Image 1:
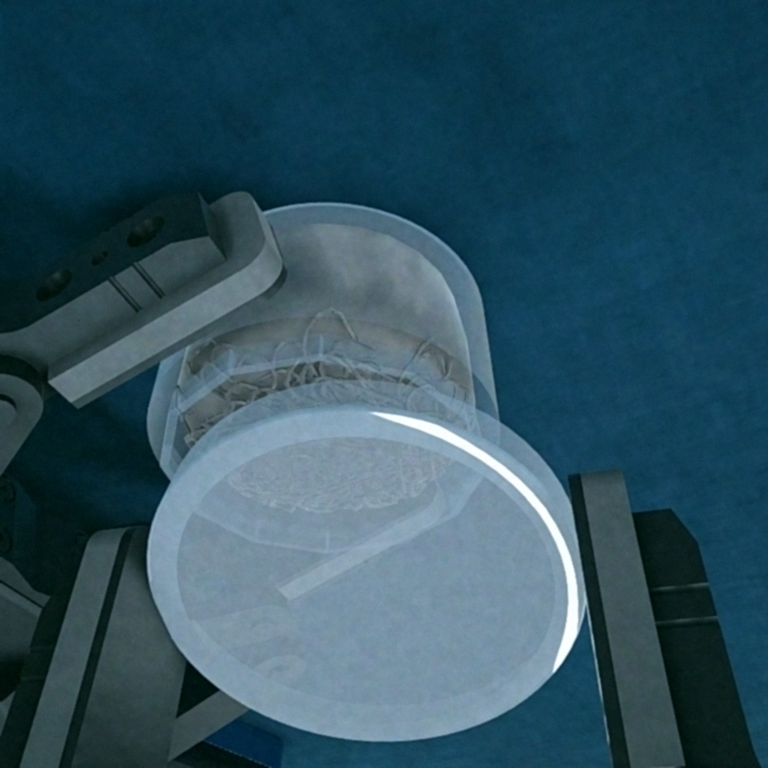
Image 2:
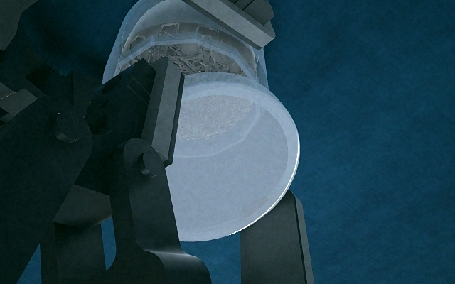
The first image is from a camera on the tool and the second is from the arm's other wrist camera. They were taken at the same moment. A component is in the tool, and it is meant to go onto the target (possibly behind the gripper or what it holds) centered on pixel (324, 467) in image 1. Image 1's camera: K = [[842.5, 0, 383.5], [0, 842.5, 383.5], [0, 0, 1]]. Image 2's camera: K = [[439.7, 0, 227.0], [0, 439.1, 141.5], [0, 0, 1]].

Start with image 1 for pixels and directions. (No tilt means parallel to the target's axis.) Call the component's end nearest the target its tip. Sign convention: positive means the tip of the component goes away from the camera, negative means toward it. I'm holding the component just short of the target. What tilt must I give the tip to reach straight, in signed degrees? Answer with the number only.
-18

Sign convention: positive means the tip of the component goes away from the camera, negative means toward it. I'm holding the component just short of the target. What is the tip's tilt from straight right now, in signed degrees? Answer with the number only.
18

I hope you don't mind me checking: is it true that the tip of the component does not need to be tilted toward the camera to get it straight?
No

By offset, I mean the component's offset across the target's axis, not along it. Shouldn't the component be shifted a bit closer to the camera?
No

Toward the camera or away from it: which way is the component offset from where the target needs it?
Toward

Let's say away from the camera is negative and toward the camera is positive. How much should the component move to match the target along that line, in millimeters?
-6 mm

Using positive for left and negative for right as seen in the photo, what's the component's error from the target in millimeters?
-7 mm

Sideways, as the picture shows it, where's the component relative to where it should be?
Too far right

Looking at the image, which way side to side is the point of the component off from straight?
Right
